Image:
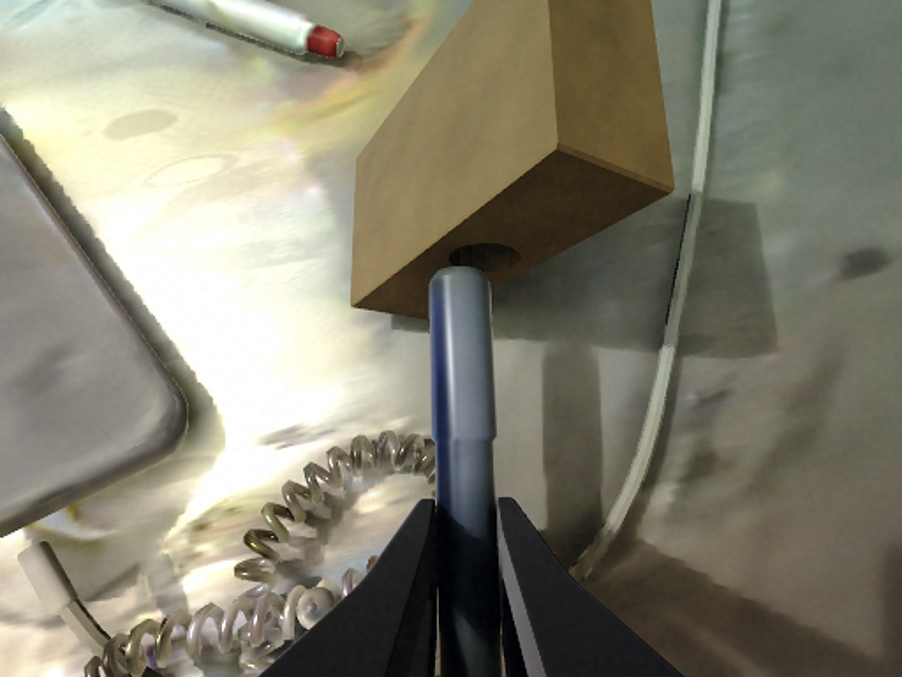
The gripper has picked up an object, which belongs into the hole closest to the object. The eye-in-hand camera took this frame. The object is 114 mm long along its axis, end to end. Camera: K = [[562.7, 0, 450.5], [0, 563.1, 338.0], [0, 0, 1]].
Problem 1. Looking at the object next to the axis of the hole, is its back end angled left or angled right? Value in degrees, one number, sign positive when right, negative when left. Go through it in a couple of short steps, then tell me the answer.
Leading end at [459, 273]
50 mm back along its center line: [466, 517]
If it were straight, that would be at [462, 519]
The difference has a component of 3.7 px right
At about 5.2 px/mm, that's 3.7 / 5.2 = 0.7 mm
Its back end leans asin(0.7 / 50) = 1° that way, so its leading end points left
Final answer: 1

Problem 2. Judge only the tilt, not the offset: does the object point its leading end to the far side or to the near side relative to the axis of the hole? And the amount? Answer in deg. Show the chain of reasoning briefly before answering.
If it were straight, the object would be seen about 68° from end-on
It's seen about 72° from end-on
Its back end leans 72 - 68 = 4° to the far side, so its leading end points to the near side
Final answer: 4° to the near side
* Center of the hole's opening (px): [484, 258]
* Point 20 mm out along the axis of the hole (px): [487, 350]
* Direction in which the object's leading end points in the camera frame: [-0.03, -0.98, 0.20]
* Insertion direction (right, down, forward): [-0.01, -0.96, 0.27]
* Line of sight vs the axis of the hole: 66°
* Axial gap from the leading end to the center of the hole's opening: 2.5 mm
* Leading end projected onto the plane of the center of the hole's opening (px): [459, 262]
